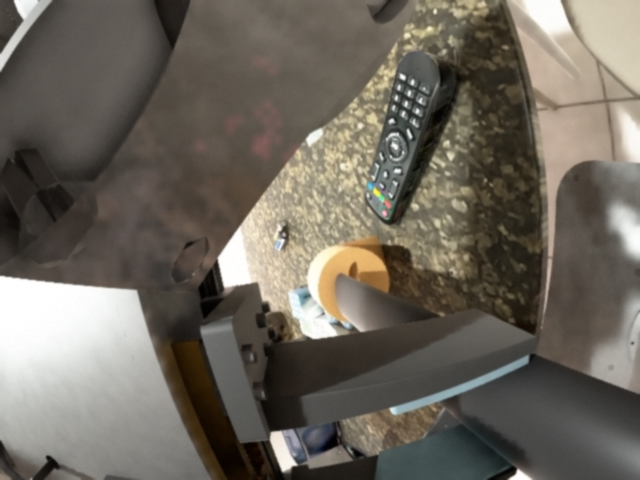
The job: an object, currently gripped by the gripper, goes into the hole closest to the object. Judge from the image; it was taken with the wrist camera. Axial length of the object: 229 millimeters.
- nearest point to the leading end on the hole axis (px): (357, 287)
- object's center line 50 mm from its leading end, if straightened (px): (362, 312)
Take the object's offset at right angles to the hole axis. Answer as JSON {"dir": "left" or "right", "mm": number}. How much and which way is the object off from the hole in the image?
{"dir": "left", "mm": 15}
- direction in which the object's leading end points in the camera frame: [-0.20, -0.02, 0.98]
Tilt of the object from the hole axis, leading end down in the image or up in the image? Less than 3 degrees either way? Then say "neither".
neither
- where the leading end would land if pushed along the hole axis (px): (338, 295)
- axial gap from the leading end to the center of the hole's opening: 7 mm
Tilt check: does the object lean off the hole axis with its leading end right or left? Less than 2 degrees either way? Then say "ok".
ok
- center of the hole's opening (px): (354, 285)
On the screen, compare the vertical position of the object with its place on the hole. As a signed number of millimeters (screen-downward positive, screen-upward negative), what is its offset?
+7 mm
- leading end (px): (340, 297)
